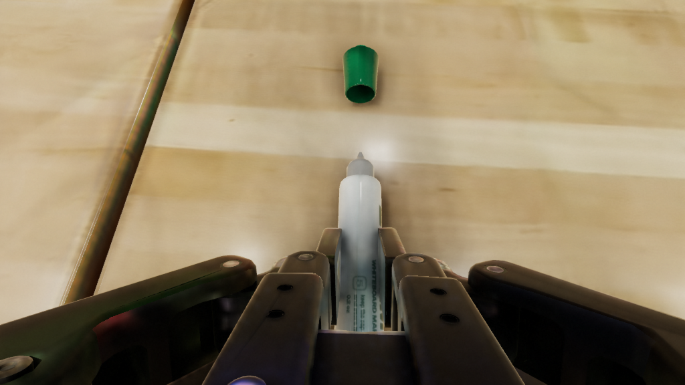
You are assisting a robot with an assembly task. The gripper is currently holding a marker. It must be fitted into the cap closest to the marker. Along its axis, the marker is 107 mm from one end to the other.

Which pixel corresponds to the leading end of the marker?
[360, 152]
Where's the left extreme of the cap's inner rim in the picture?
[346, 94]
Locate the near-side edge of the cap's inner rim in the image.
[360, 84]
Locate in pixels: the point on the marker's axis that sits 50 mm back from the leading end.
[359, 264]
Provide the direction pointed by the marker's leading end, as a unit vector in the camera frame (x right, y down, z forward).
[0.03, -0.91, 0.42]
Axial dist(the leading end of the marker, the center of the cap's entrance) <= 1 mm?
no
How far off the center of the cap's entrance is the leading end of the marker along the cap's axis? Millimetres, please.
33 mm
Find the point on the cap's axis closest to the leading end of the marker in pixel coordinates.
[359, 154]
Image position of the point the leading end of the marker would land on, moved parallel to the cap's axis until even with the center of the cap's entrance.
[360, 91]
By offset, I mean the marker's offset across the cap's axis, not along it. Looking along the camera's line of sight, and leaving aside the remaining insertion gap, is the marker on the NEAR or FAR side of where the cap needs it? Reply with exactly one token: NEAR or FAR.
NEAR
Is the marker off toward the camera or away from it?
toward
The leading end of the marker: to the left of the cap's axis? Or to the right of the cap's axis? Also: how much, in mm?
0 mm
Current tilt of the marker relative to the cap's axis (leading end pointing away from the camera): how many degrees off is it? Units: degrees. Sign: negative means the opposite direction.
3
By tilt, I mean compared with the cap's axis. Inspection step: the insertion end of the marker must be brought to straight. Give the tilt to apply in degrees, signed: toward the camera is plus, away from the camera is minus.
3°
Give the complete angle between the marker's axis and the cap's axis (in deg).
3 deg
